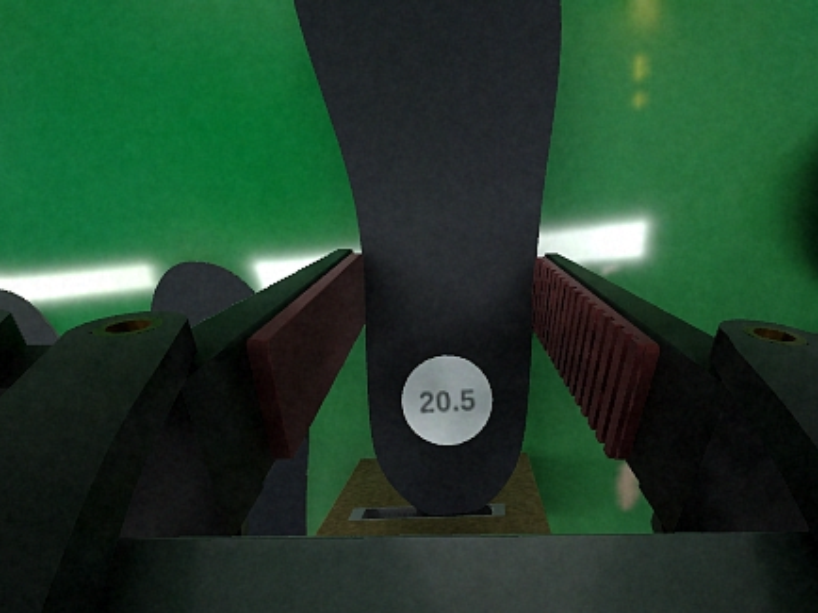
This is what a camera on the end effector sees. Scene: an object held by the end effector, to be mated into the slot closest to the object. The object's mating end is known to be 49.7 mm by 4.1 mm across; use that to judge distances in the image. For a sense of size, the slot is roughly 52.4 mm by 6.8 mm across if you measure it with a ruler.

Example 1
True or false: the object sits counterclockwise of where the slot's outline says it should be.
True.

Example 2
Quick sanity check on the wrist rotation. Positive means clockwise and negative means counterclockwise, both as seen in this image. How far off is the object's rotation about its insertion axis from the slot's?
-4°

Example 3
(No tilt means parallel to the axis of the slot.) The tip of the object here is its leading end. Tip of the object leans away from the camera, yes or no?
No

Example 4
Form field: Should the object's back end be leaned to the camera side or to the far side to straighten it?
The back end should be leaned 5° to the camera side.

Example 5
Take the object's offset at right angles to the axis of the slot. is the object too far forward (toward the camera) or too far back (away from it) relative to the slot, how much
too far forward, 18.7 mm

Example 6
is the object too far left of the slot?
no

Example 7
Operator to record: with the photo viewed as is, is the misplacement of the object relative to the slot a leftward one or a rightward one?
Rightward

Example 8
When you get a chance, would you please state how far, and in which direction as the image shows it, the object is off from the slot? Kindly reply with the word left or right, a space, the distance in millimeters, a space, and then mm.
right 10.1 mm
